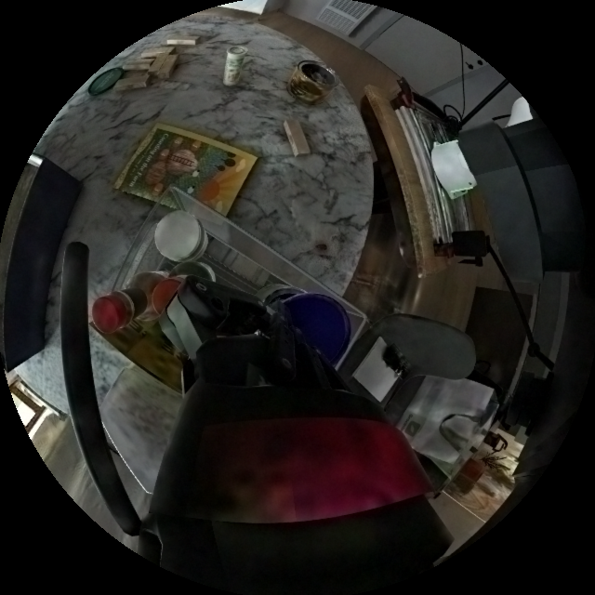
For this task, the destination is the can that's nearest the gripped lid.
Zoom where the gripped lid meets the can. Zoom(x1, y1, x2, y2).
zoom(200, 250, 380, 430)
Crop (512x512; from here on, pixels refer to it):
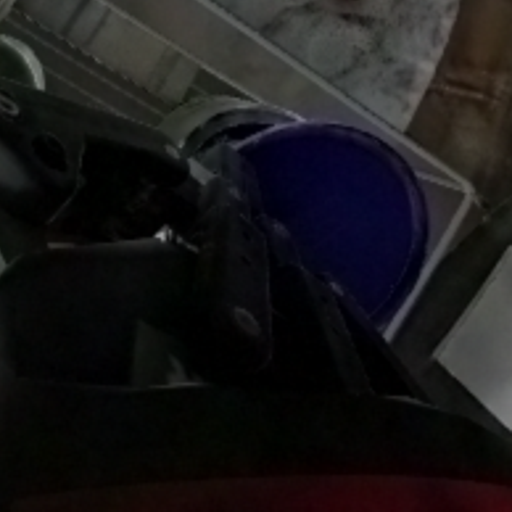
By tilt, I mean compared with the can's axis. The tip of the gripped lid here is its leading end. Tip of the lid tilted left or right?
Right
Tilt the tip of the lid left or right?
Left
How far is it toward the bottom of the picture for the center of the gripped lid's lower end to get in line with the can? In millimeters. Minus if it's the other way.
3
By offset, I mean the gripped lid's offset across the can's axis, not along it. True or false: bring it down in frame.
True
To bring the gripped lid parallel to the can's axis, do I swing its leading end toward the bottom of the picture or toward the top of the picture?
Down
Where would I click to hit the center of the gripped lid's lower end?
(302, 244)
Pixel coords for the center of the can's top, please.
(254, 201)
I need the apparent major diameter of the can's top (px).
191
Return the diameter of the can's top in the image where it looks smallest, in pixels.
174
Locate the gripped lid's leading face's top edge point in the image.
(307, 118)
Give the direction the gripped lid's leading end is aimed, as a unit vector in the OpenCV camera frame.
[-0.24, -0.25, 0.94]
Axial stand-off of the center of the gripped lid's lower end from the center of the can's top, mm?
Hard to tell at this size: about 56 to 83 mm. A closer look would help.
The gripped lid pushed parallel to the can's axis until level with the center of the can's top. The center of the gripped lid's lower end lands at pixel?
(237, 195)
